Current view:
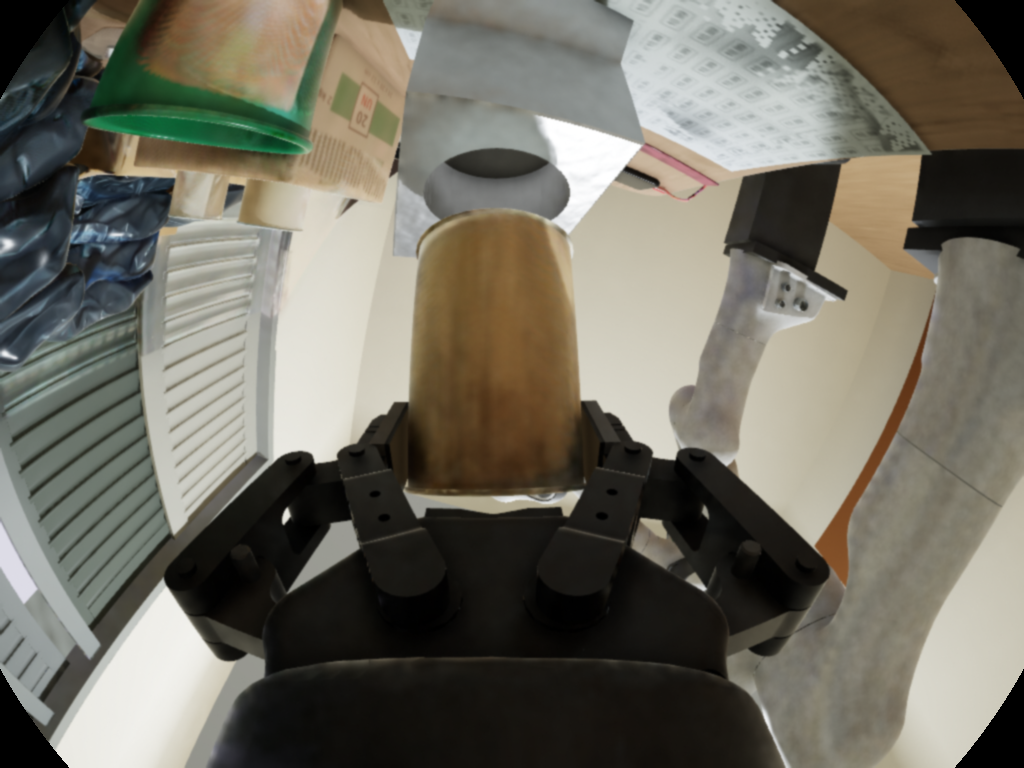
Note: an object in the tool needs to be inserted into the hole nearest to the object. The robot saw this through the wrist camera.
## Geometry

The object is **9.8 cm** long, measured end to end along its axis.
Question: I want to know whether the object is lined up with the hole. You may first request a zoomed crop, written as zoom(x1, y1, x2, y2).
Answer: zoom(260, 60, 770, 570)
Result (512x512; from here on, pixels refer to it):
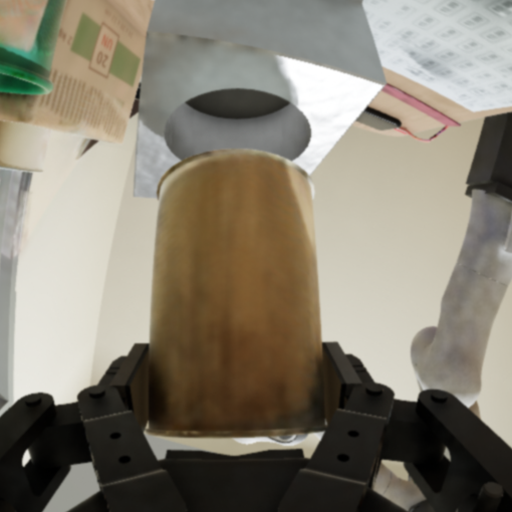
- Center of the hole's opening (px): x=237, y=137
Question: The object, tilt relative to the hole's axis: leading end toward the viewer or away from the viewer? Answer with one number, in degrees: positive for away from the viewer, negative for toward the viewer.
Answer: +1
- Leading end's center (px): x=235, y=193
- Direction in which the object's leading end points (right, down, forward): [-0.03, -0.98, 0.21]
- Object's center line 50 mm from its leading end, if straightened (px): x=235, y=307
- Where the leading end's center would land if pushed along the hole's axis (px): x=236, y=137
